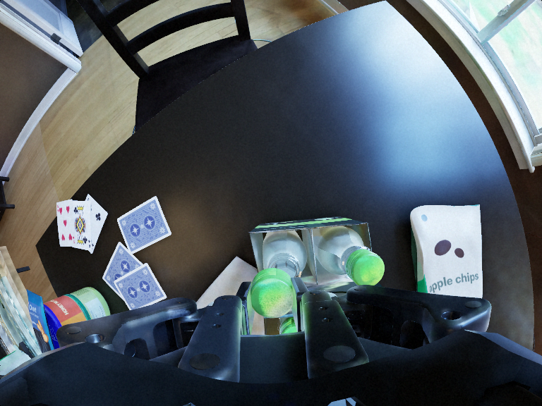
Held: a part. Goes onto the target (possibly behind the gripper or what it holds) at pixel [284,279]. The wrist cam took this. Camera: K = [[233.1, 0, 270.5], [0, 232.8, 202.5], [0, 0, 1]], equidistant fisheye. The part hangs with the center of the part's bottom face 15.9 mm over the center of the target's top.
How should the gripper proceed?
Swing the part's tail end 3.1 deg nearer to the camera, pivoting on its leading end. Shift the part 7 mm to the right. Then push it straight on.
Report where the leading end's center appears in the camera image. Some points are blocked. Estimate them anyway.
[272, 287]
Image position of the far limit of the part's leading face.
[272, 305]
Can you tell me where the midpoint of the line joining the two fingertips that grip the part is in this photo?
[272, 296]
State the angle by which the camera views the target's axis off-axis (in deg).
18.0
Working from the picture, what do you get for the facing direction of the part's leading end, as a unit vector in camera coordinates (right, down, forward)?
[0.02, -0.04, 1.00]
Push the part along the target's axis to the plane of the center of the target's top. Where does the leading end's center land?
[273, 279]
